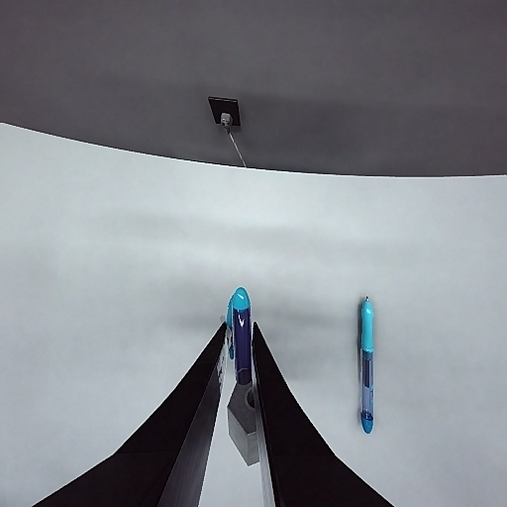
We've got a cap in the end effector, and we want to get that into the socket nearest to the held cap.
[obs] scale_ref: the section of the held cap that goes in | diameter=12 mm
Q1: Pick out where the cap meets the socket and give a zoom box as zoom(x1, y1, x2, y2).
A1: zoom(160, 320, 300, 460)
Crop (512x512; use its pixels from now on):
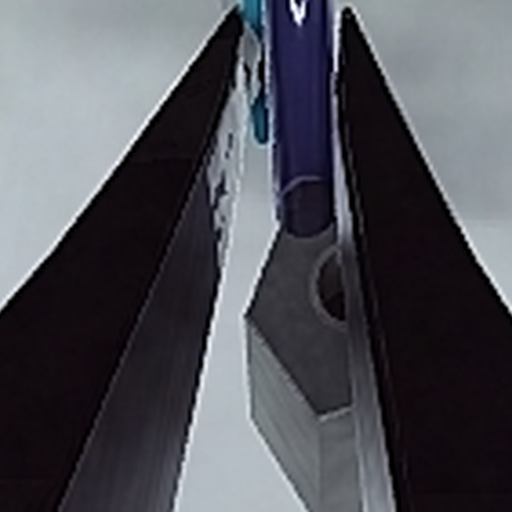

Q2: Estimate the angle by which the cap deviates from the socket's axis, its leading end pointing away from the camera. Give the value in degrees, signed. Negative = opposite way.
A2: +4
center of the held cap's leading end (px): (306, 203)
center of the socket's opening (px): (350, 283)
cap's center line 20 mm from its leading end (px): (303, 120)
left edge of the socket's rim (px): (317, 285)
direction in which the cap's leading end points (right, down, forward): [0.01, 0.96, 0.28]
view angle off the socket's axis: 35°
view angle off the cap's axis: 35°

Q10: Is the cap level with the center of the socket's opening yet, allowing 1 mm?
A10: no
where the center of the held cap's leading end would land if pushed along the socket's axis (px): (309, 287)
